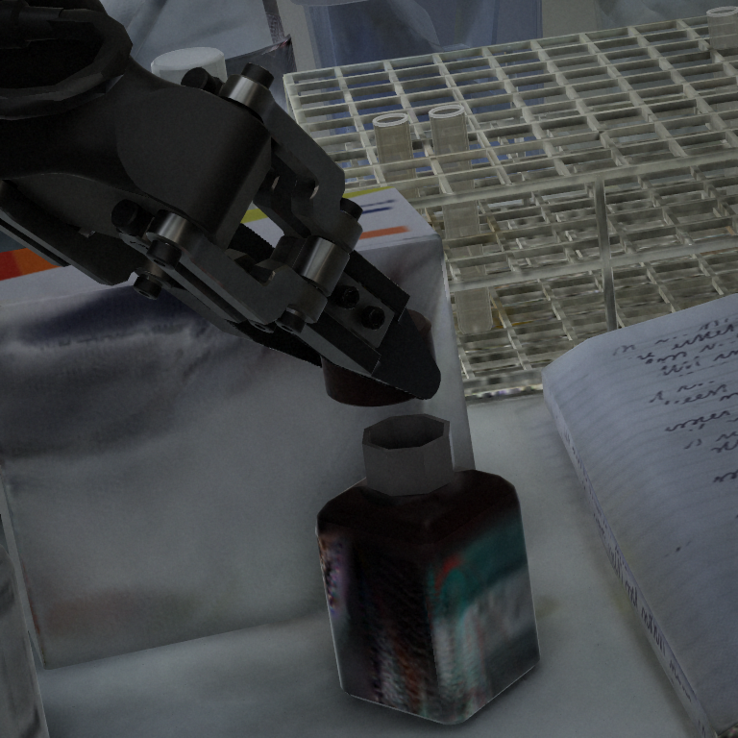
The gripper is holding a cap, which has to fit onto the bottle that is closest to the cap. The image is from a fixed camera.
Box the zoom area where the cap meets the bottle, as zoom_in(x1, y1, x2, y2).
zoom_in(300, 340, 500, 540)
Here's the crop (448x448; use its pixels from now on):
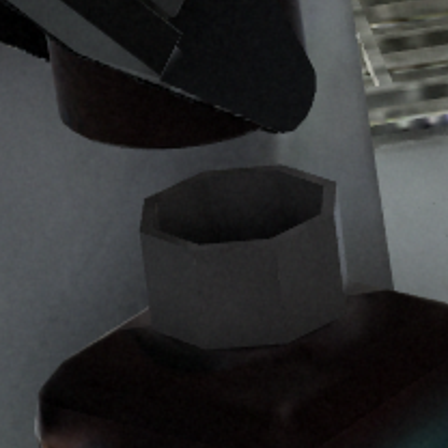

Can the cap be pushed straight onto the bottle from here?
Not yet. Shift the cap 4.3 mm right and 2.8 mm towards the camera. Then slide it straight on.

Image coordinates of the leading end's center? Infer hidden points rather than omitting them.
(185, 100)

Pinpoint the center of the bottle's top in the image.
(239, 207)

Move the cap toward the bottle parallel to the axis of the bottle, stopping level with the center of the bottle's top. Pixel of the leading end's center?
(198, 201)
